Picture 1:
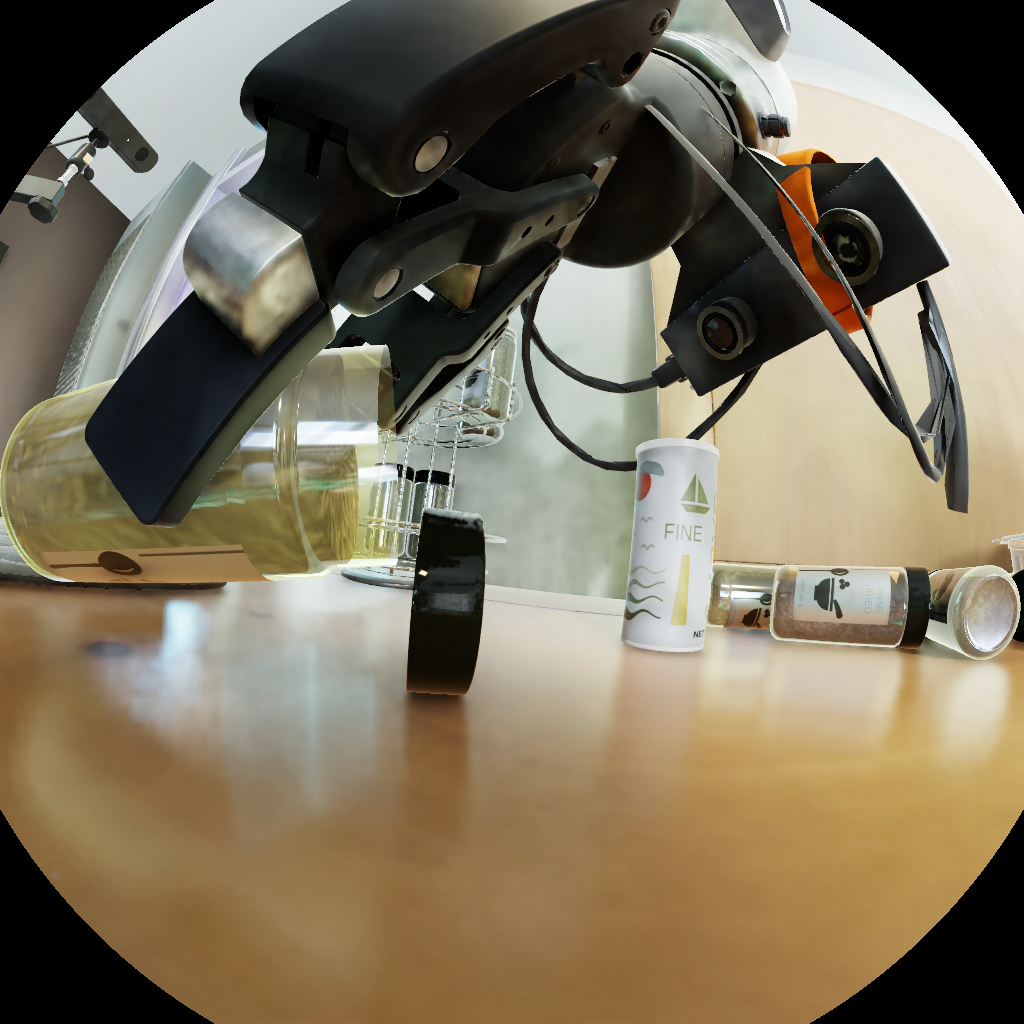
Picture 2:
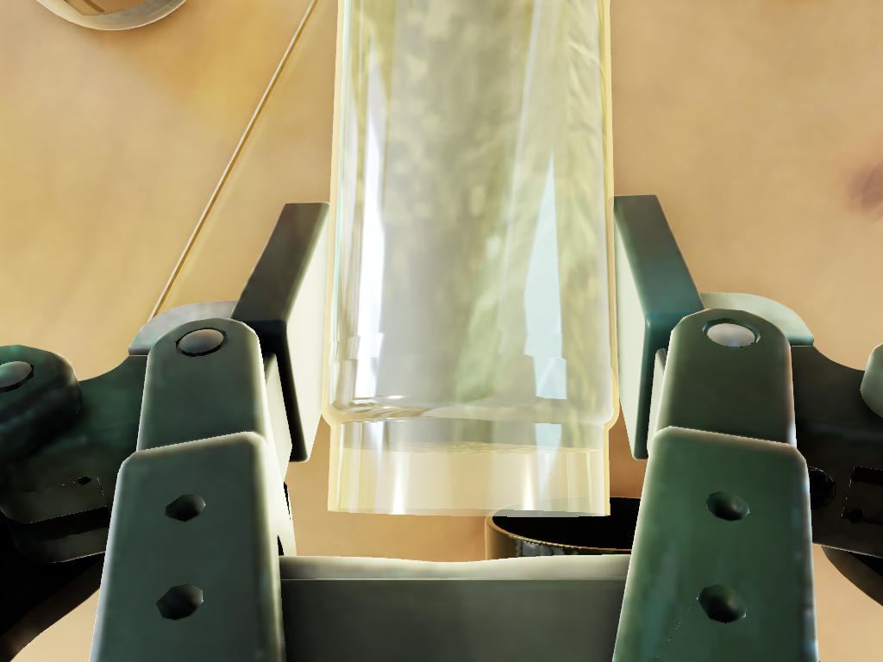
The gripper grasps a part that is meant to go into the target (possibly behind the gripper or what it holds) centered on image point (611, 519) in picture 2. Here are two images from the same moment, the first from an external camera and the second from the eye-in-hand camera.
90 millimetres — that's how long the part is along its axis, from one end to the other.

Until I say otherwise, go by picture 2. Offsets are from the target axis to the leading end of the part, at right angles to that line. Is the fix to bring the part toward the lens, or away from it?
Away from the lens, 29.8 mm.
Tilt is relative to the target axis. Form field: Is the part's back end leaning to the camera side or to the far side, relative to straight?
The back end leans 10° to the far side.
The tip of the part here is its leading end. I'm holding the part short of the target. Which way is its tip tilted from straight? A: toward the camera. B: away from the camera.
A
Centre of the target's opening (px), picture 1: (413, 598)
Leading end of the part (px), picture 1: (390, 455)
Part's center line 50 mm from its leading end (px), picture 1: (161, 475)
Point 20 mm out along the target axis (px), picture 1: (331, 588)
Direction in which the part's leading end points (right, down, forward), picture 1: [0.98, -0.06, 0.21]
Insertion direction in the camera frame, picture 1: [0.97, 0.12, 0.21]
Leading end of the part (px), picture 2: (468, 511)
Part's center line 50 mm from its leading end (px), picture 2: (471, 179)
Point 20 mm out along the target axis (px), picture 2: (609, 404)
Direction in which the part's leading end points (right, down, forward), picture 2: [-0.02, 0.98, -0.18]
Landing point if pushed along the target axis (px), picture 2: (468, 561)
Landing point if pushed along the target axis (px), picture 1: (427, 460)
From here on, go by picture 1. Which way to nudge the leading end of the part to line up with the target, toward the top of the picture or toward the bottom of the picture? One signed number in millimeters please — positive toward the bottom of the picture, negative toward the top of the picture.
28.7
